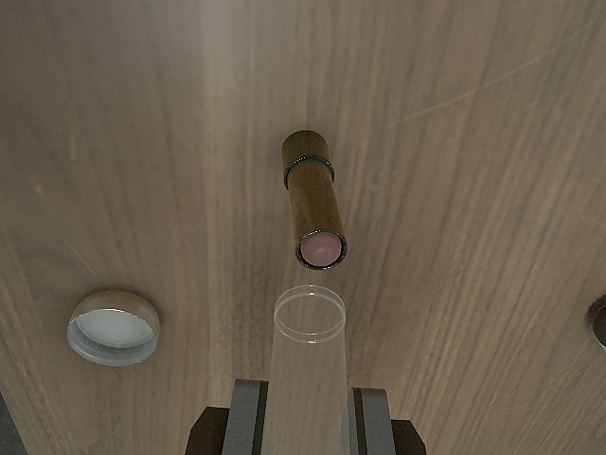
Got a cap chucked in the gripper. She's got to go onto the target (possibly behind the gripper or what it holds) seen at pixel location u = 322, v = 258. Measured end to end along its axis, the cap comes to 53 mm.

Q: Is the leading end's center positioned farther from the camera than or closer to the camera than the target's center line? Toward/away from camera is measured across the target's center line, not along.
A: Farther
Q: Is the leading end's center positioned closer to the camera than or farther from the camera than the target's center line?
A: Farther
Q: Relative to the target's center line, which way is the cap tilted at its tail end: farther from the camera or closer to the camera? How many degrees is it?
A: Closer, 1.4°
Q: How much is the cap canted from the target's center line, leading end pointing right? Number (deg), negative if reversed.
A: 6.3
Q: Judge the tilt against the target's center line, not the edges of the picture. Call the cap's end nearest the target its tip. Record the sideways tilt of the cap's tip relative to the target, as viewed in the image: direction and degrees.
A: Right, 6.3°
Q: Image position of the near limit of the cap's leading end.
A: x=305, y=284
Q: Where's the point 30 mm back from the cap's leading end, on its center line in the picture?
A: x=306, y=415
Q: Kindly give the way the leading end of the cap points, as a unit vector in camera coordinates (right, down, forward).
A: [0.03, -0.59, 0.80]
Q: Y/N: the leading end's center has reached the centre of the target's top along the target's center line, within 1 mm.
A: No
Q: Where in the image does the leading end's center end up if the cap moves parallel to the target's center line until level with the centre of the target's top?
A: x=305, y=270
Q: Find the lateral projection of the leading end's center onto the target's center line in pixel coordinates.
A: x=329, y=297
